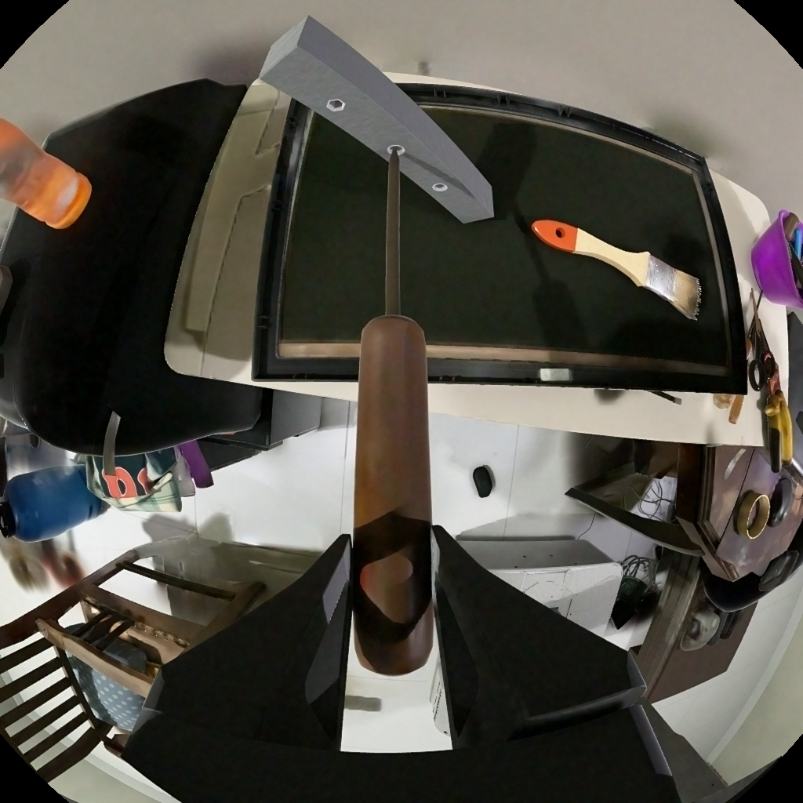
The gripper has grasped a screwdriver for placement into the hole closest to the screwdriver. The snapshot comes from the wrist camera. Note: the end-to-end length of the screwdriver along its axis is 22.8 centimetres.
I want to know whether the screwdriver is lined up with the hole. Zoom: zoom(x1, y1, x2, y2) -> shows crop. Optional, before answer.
zoom(340, 100, 440, 200)
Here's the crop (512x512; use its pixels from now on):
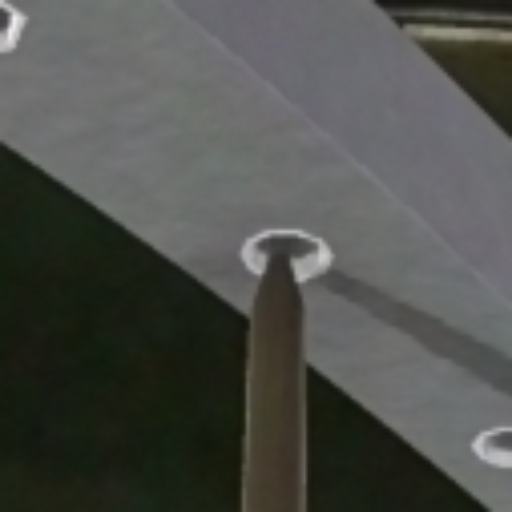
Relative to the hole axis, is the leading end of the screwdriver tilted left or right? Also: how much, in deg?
left, 1 degree
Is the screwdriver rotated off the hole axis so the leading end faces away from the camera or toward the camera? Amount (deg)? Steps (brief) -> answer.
If it were straight, the screwdriver would be seen about 50° from end-on
It's seen about 35° from end-on
Its rear end leans 50 - 35 = 15° toward the camera, so its leading end points away from the camera
Answer: away, 15 degrees
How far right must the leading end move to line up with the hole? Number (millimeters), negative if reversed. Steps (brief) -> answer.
Leading end at (278, 260), hole at (286, 255)
Gap along the axis ≈ 2.0 mm
Pushed straight in, it lands at (279, 246)
Its miss has a component of 7.6 px left
Scale that way ≈ 9.77 px/mm
Offset = 7.6 / 9.77 = 0.8 mm
Answer: 0.8
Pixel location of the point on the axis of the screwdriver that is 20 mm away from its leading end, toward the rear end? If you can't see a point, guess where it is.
(277, 374)
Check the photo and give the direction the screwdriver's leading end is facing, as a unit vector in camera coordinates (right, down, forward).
[0.00, -0.97, 0.26]
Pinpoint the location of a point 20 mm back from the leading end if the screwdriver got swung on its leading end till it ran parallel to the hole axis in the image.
(272, 409)
